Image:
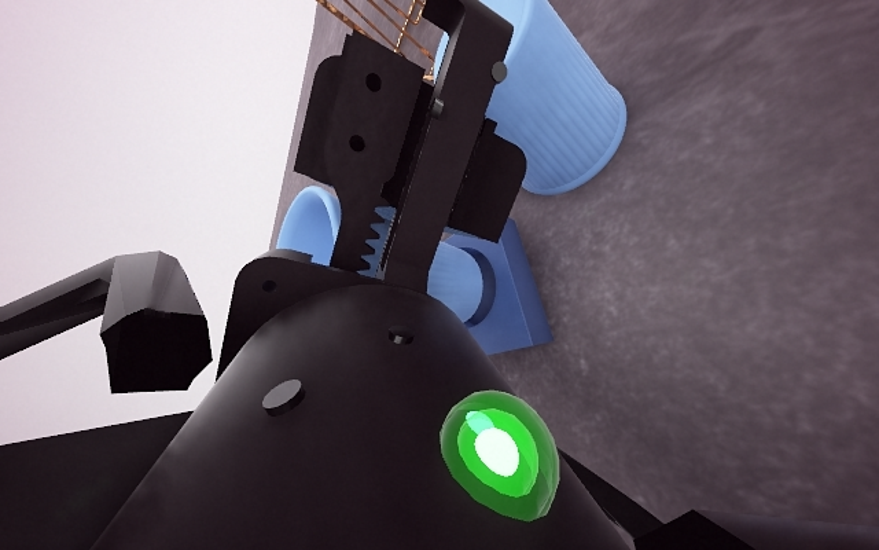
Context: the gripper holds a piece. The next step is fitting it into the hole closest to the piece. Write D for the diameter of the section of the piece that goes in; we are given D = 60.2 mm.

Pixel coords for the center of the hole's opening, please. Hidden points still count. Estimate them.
(461, 287)
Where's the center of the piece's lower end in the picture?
(452, 286)
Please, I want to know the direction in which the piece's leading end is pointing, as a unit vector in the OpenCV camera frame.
[0.70, 0.08, 0.71]
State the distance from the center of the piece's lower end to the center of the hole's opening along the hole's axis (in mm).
15.8
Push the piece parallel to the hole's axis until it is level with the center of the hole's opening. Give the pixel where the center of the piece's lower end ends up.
(466, 288)
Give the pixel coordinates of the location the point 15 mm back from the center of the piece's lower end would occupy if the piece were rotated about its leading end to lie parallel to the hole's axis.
(437, 285)
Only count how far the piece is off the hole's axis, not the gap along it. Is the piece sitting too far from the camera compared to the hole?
No
